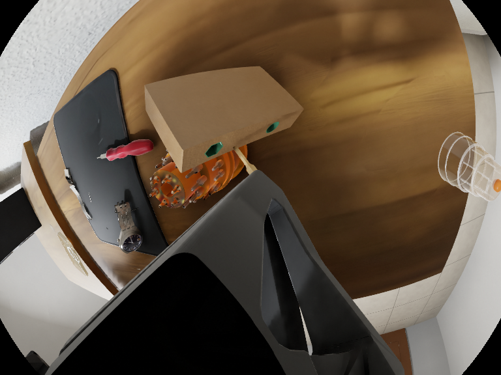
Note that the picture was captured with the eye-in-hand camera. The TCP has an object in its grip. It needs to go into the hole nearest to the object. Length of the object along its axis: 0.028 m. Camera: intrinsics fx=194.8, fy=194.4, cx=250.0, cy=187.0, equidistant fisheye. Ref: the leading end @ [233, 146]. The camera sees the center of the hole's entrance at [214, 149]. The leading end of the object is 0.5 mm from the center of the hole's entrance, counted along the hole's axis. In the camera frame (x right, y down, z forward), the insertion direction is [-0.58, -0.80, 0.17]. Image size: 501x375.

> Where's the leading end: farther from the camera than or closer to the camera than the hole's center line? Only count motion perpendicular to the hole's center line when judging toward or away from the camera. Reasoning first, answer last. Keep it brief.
Leading end at [233, 146], hole at [214, 149]
Gap along the axis ≈ 0.5 mm
Pushed straight in, it lands at [233, 145]
Its miss has a component of 7.5 px farther from the camera
Scale that way ≈ 1.04 px/mm
Offset = 7.5 / 1.04 = 7.2 mm
Answer: Farther
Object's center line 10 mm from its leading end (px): [248, 166]
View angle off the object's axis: 77°
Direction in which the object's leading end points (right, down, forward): [-0.59, -0.81, 0.00]
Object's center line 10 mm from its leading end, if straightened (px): [248, 165]
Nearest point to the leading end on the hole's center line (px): [214, 150]
